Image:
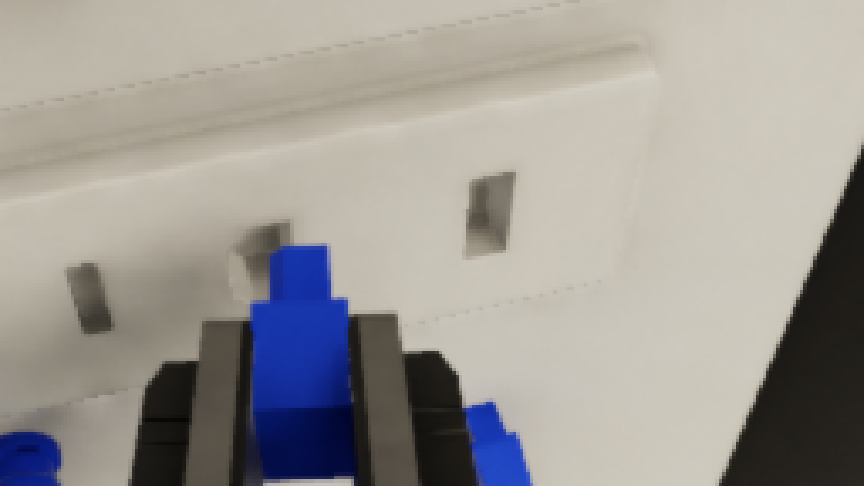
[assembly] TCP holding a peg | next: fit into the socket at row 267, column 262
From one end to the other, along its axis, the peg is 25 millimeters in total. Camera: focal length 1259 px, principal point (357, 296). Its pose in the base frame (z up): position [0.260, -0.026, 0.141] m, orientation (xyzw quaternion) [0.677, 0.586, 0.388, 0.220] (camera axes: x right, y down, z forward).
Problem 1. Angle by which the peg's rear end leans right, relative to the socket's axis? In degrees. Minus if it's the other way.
-14

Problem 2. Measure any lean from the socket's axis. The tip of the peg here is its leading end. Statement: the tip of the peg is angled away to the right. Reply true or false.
true

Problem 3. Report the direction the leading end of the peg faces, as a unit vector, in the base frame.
[-0.11, 0.22, -0.97]

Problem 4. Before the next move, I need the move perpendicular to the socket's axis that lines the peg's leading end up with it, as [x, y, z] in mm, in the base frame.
[16.0, -2.9, 0.0]

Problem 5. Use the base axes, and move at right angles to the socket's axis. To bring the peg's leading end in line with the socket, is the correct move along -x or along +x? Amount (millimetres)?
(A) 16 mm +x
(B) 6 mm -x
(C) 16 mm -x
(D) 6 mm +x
A

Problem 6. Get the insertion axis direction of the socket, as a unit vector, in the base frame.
[0.00, 0.00, -1.00]

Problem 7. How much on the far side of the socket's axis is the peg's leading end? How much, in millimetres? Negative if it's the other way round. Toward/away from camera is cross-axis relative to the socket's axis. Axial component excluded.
-15

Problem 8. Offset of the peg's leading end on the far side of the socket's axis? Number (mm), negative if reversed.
-15

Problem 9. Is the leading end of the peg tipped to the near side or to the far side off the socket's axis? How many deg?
Near side, 4°

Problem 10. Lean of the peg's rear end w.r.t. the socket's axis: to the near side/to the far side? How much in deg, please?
Far side, 4°
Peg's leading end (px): (301, 279)
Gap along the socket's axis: 17 mm
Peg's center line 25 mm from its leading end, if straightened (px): (349, 426)
